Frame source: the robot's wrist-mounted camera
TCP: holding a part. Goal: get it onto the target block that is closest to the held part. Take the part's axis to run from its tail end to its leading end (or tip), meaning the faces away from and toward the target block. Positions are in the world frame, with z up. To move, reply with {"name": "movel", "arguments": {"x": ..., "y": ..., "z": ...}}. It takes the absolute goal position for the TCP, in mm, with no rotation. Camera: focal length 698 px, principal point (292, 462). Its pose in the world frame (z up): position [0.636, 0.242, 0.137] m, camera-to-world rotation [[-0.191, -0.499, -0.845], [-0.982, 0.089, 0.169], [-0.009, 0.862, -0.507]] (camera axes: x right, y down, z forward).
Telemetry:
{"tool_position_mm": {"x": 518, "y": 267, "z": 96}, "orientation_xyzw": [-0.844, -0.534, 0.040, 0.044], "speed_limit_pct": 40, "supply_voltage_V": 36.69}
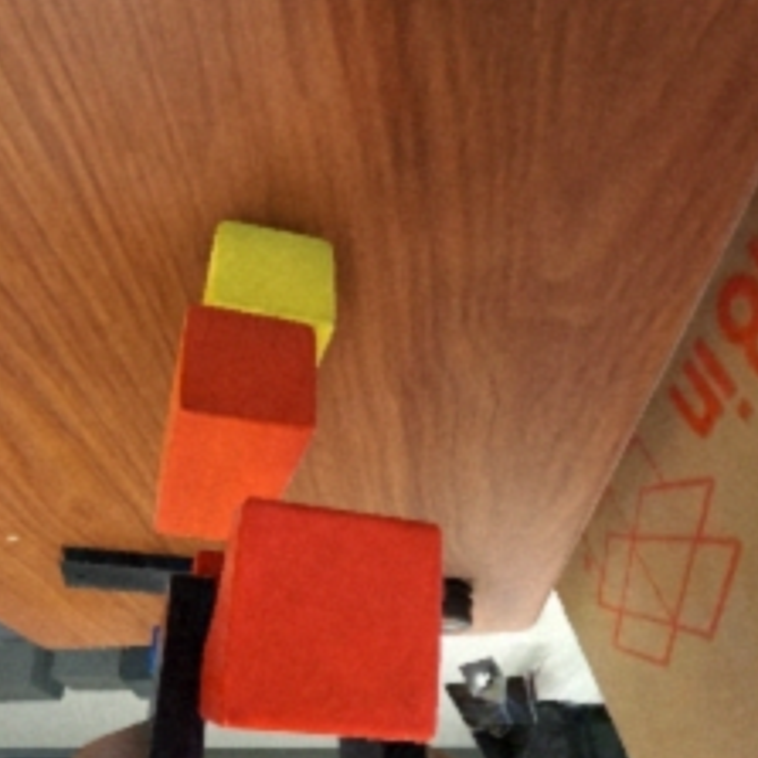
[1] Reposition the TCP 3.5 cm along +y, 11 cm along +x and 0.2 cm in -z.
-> {"name": "movel", "arguments": {"x": 628, "y": 302, "z": 94}}
